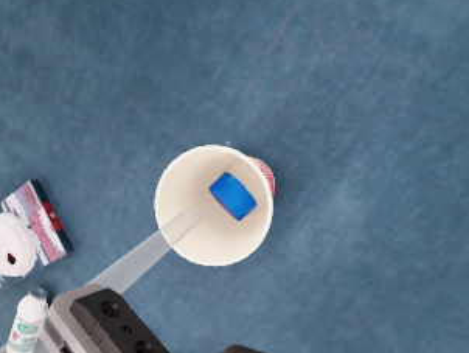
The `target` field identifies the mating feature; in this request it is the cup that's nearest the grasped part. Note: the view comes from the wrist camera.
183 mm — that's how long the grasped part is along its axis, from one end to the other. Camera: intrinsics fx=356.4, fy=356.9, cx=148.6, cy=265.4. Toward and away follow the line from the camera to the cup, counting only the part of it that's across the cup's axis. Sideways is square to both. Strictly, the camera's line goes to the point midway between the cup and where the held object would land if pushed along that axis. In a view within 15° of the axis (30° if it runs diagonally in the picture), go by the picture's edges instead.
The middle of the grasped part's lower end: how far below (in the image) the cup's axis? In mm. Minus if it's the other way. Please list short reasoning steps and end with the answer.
Leading end at (192, 216), cup at (209, 209)
Gap along the axis ≈ 29.3 mm
Pushed straight in, it lands at (207, 207)
Its miss has a component of 2.4 px up in the image
Scale that way ≈ 1.53 px/mm
Offset = 2.4 / 1.53 = 1.6 mm
Answer: -1.6
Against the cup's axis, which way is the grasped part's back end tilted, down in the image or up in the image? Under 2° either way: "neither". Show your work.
Leading end at (192, 216)
50 mm back along its center line: (155, 246)
If it were straight, that would be at (157, 237)
The difference has a component of 7.4 px down in the image
At about 2.13 px/mm, that's 7.4 / 2.13 = 3.5 mm
Its back end leans asin(3.5 / 50) = 4° that way, so its leading end points up in the image
Answer: Down
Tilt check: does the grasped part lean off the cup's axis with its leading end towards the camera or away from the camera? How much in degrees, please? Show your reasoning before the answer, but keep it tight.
Leading end at (192, 216)
50 mm back along its center line: (155, 246)
If it were straight, that would be at (157, 237)
The difference has a component of 6.7 px away from the camera
At about 1.86 px/mm, that's 6.7 / 1.86 = 3.6 mm
Its back end leans asin(3.6 / 50) = 4° that way, so its leading end points towards the camera
Answer: Towards, 4°
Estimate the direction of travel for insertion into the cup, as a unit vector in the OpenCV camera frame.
[0.43, -0.31, 0.85]
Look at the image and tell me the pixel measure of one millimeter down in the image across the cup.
1.5
